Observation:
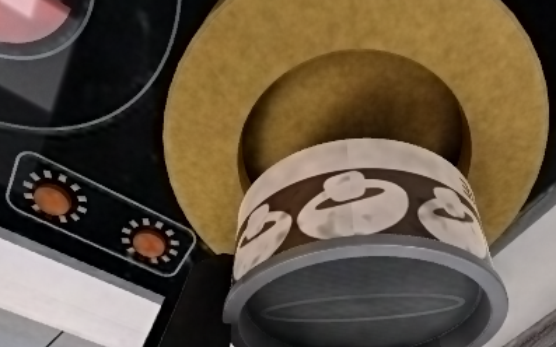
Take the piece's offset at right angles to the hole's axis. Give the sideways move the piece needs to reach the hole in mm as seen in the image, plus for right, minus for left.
+1.4 mm
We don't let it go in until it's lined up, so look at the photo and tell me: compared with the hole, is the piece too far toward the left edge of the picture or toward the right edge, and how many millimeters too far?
Toward the left edge, 1.4 mm
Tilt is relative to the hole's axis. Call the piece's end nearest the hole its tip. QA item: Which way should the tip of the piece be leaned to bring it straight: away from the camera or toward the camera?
The tip should be leaned 14° away from the camera.
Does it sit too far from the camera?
Yes.
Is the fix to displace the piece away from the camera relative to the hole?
No
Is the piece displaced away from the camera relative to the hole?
Yes
